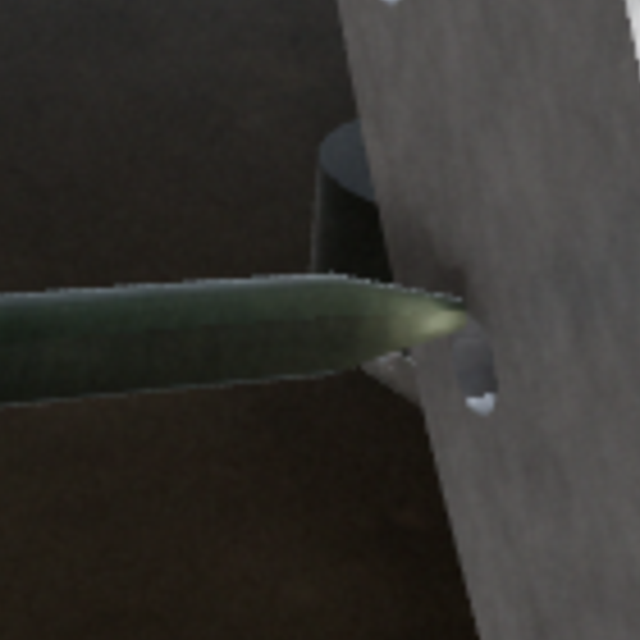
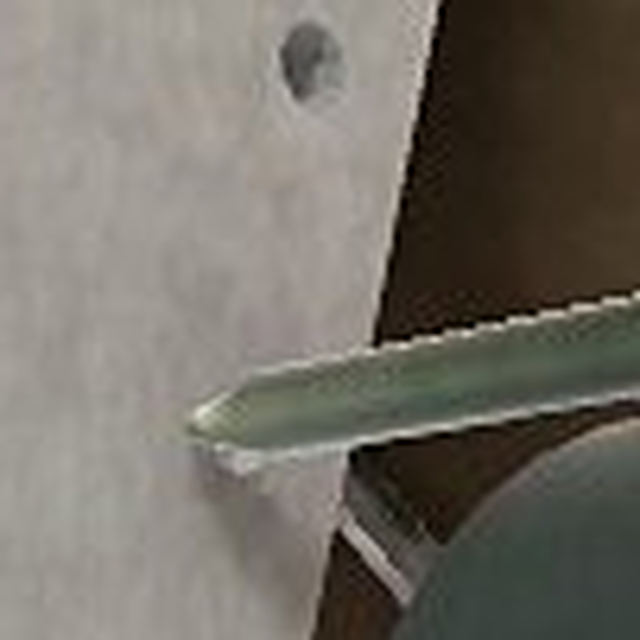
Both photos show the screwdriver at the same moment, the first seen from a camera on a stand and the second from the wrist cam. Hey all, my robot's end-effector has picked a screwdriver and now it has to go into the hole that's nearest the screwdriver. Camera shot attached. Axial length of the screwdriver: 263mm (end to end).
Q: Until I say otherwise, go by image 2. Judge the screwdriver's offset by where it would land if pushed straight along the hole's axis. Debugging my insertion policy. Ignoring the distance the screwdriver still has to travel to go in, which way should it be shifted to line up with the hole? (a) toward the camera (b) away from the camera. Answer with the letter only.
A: b

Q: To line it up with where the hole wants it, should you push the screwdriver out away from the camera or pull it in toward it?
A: Push out

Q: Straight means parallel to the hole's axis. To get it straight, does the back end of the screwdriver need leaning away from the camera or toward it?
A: Away from the camera

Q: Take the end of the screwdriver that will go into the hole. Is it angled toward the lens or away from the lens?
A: Away from the lens

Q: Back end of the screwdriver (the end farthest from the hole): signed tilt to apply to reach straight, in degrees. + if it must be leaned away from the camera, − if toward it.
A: 10°
